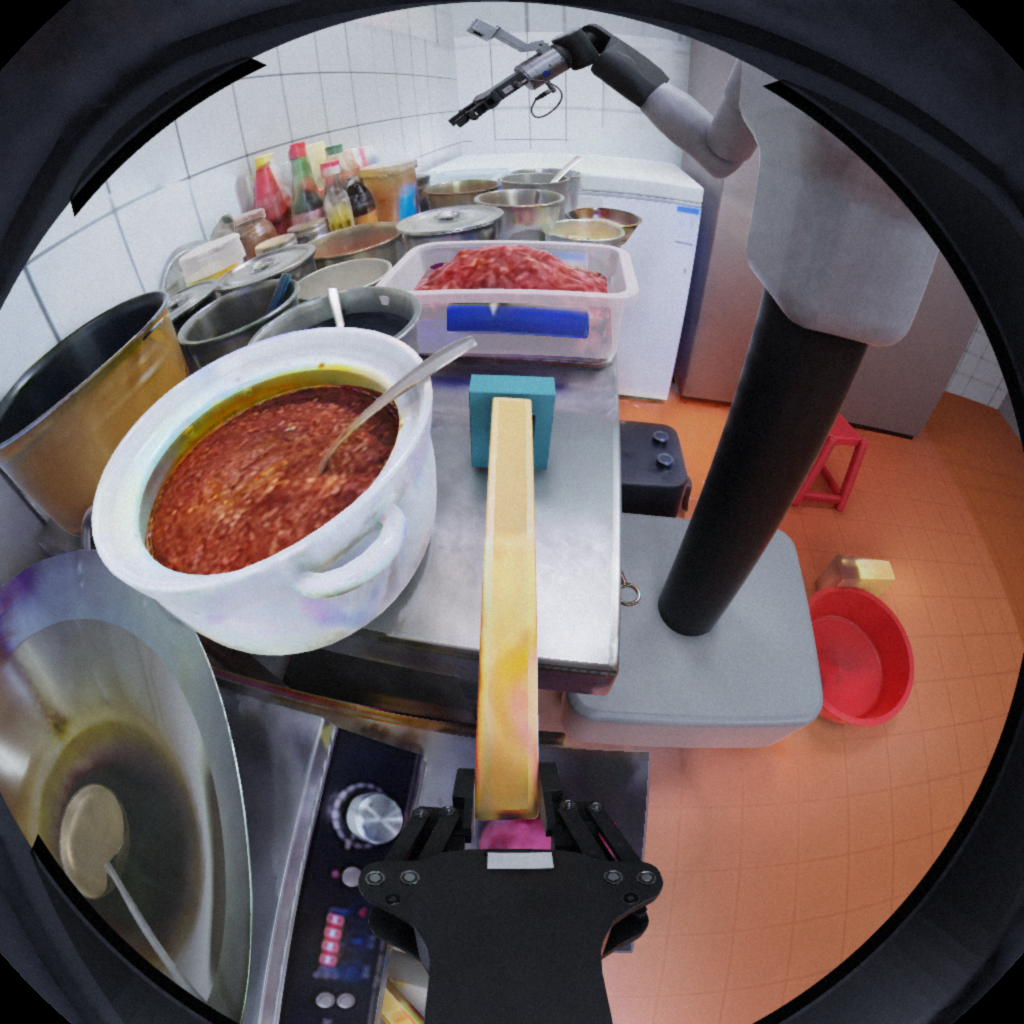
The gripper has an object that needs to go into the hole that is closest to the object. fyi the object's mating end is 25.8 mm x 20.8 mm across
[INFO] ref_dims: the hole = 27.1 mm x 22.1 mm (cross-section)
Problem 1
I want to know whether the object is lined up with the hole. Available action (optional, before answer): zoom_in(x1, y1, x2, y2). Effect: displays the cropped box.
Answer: zoom_in(350, 330, 550, 530)
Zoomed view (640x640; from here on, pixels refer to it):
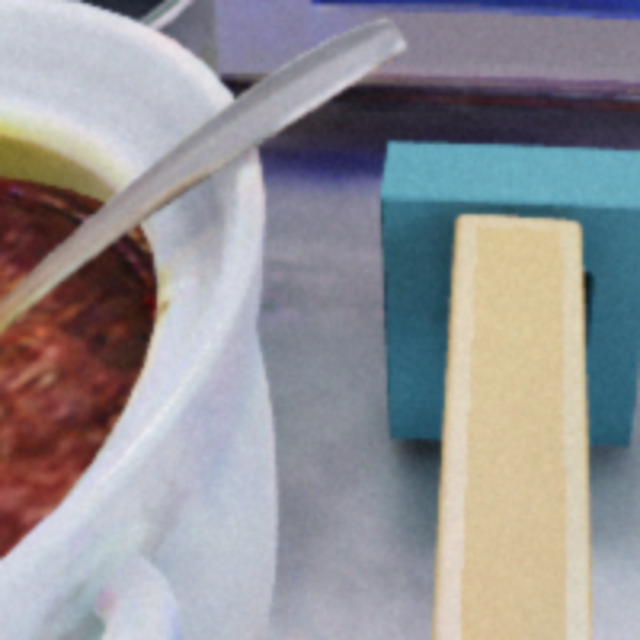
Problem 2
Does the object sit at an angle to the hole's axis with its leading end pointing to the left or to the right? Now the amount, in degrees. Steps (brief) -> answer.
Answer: Leading end at (515, 251)
50 mm back along its center line: (512, 431)
If it were straight, that would be at (510, 415)
The difference has a component of 3.1 px to the right
At about 5.42 px/mm, that's 3.1 / 5.42 = 0.6 mm
Its rear end leans asin(0.6 / 50) = 1° that way, so its leading end points to the left
Final answer: left, 1 degree
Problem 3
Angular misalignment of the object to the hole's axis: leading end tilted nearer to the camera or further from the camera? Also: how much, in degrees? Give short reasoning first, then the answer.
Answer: Leading end at (515, 251)
50 mm back along its center line: (512, 431)
If it were straight, that would be at (510, 415)
The difference has a component of 16.8 px further from the camera
At about 3.91 px/mm, that's 16.8 / 3.91 = 4.3 mm
Its rear end leans asin(4.3 / 50) = 5° that way, so its leading end points nearer to the camera
Final answer: nearer, 5 degrees
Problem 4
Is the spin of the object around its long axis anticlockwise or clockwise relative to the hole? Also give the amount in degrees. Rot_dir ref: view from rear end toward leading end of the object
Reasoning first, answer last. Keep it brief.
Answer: Across its leading end, its midline runs from (454, 247) to (576, 254)
Matched to the hole, that would run from (454, 249) to (576, 252)
So it's rolled about 2° clockwise
Final answer: clockwise, 2 degrees
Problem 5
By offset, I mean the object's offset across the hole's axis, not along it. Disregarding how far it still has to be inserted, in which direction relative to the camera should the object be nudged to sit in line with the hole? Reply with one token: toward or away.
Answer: away
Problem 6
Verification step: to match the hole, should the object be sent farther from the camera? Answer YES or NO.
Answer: YES
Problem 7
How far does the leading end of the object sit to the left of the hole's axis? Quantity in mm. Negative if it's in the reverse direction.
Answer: 3.2
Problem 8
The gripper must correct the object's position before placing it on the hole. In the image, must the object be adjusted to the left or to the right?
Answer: To the right
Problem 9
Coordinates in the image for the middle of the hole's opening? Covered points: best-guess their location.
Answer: (529, 310)
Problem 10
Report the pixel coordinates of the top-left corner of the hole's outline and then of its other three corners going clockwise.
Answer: (467, 267), (595, 272), (588, 350), (466, 346)
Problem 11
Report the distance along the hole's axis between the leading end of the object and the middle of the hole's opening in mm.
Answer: 1.8 mm
